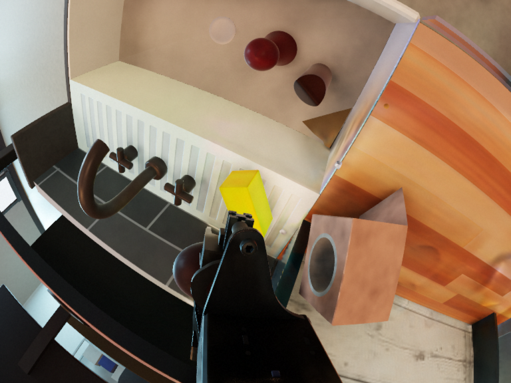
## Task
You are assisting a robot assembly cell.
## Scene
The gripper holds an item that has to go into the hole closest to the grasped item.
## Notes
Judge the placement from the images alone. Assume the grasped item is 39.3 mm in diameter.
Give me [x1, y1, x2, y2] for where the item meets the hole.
[110, 73, 420, 383]
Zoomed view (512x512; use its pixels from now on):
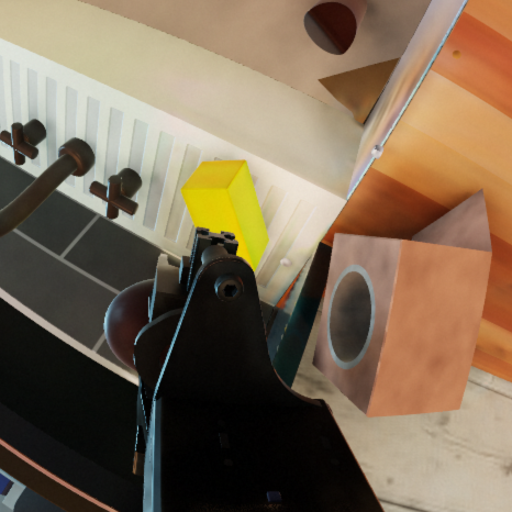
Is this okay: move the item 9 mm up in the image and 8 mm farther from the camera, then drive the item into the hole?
No. Tilt the item's tail end 4.3° up in the image, pivoting on its leading end. Then make that move, and push it straight in.
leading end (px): (265, 332)
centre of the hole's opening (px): (348, 316)
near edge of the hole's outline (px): (371, 316)
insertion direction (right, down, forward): [0.97, 0.16, 0.17]
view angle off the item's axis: 75.4°
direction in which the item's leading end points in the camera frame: [0.98, 0.09, 0.18]
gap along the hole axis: 39 mm
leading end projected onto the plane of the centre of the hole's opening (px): (355, 338)
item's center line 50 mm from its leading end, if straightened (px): (136, 316)
